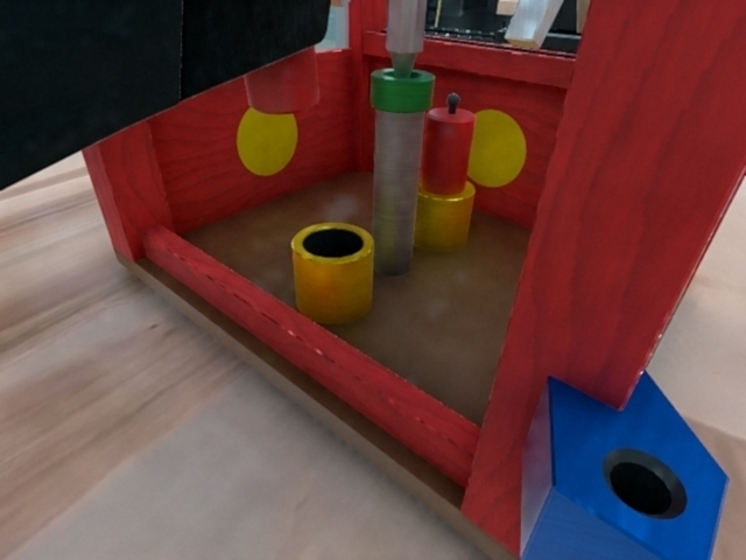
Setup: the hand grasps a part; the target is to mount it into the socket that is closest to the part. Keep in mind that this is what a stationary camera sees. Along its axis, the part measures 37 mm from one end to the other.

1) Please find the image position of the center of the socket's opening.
(333, 241)

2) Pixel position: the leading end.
(285, 104)

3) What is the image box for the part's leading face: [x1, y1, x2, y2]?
[249, 94, 320, 116]

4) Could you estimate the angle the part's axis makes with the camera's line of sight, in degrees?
73.4°

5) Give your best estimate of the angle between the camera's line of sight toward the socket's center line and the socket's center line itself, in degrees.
60.5°

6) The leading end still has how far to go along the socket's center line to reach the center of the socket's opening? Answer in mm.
32.3 mm

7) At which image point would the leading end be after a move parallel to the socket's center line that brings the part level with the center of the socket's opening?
(295, 244)

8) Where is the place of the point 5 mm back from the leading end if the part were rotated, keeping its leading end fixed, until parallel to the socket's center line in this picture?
(283, 77)

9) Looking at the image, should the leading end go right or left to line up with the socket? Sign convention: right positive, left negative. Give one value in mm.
9.1

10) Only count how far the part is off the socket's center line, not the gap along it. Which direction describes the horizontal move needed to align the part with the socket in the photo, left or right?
Right

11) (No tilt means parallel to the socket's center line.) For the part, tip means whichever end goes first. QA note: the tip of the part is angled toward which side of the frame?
Right

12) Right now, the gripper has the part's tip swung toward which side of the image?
Right
